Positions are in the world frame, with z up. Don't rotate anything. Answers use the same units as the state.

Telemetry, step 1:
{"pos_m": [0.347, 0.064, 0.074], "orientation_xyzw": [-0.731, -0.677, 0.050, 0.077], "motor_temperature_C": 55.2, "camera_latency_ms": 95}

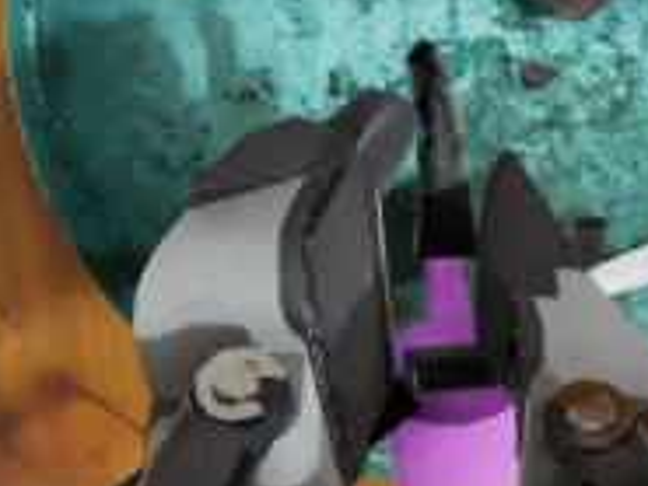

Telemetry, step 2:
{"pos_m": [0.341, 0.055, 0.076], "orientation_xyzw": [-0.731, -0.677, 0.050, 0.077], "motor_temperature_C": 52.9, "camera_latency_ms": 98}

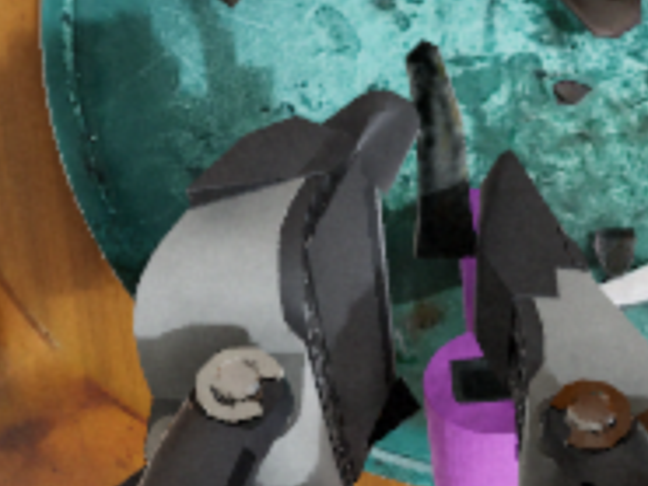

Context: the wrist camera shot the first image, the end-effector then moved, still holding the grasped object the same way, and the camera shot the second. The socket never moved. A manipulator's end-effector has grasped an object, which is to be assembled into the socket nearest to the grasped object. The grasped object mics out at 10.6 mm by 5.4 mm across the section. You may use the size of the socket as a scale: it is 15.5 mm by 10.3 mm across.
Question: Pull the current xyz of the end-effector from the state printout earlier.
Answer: [0.341, 0.055, 0.076]
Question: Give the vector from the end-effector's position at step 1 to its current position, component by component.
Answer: [-0.006, -0.009, 0.002]
